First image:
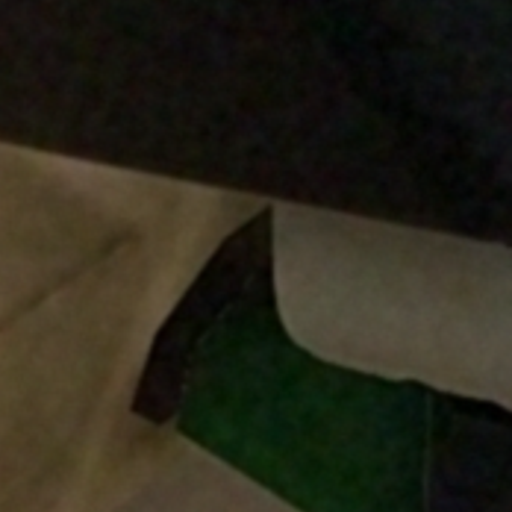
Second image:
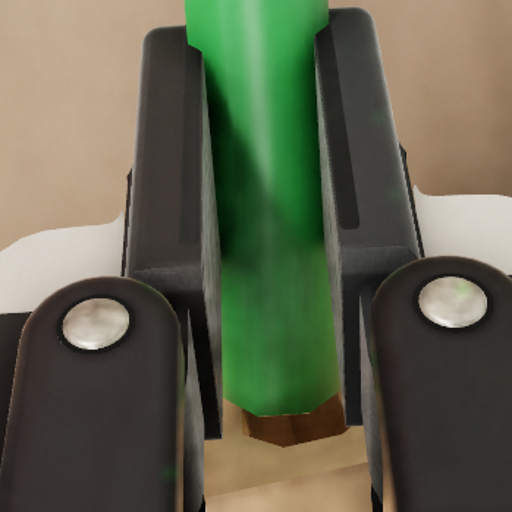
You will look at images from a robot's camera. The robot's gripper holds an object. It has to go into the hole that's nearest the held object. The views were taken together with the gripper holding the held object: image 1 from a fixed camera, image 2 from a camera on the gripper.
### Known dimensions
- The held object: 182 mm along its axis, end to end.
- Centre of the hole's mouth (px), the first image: (223, 311)
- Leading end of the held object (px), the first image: (267, 346)
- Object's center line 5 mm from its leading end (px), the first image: (331, 383)
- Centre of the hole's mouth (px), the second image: (308, 404)
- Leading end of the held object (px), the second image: (280, 379)
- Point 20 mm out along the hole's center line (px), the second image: (265, 242)
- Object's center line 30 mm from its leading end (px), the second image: (264, 139)
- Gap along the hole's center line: 2.2 mm
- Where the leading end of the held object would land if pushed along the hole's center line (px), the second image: (285, 396)
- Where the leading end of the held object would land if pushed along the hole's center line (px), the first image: (236, 329)
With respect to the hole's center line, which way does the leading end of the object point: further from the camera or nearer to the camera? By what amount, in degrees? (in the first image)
Further, 12.3°
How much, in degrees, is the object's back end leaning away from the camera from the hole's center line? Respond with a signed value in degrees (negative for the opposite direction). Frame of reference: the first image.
-12.3
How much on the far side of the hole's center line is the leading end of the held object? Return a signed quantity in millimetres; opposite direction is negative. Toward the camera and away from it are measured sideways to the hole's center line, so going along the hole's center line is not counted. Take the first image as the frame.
3.9
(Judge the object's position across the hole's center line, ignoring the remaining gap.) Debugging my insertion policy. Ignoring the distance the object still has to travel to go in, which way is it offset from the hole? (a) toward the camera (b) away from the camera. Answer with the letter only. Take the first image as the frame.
b
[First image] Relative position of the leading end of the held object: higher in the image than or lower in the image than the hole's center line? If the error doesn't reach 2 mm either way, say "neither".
neither
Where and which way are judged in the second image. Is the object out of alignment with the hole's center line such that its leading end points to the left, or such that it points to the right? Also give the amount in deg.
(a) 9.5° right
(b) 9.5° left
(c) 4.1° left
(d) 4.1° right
b
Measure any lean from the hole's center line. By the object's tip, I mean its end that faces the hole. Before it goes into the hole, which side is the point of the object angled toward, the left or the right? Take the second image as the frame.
It's angled toward the left.
